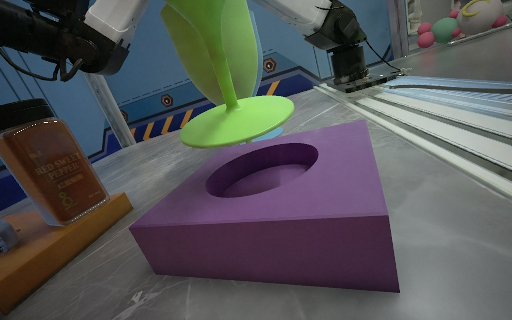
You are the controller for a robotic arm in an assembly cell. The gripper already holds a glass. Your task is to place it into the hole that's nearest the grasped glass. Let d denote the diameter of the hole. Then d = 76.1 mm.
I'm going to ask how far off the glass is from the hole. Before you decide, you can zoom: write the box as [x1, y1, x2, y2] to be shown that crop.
[80, 0, 390, 310]
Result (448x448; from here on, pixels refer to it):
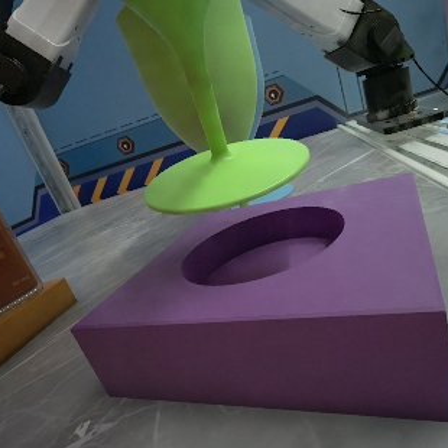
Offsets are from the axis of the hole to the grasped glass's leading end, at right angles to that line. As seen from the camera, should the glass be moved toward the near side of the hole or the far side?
near
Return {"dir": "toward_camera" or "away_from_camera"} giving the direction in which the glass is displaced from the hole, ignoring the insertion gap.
{"dir": "away_from_camera"}
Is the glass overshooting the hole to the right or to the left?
left
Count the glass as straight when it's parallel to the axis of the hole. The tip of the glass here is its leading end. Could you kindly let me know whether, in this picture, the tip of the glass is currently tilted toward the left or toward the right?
The tip is tilted toward the left.
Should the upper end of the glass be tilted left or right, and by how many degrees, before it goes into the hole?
Left, 2 degrees
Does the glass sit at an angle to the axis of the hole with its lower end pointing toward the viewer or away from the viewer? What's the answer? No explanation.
away
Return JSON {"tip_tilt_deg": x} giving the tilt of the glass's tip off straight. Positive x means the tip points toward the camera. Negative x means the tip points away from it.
{"tip_tilt_deg": -11}
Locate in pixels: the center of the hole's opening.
(260, 239)
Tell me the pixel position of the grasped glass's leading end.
(226, 172)
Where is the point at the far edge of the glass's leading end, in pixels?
(220, 150)
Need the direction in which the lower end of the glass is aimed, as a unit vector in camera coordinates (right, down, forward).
[0.23, 0.84, 0.49]
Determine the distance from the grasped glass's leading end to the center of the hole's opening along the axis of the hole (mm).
32.4 mm
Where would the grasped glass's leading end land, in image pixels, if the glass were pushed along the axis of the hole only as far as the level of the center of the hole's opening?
(248, 237)
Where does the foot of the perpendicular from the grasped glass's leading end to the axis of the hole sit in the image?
(237, 171)
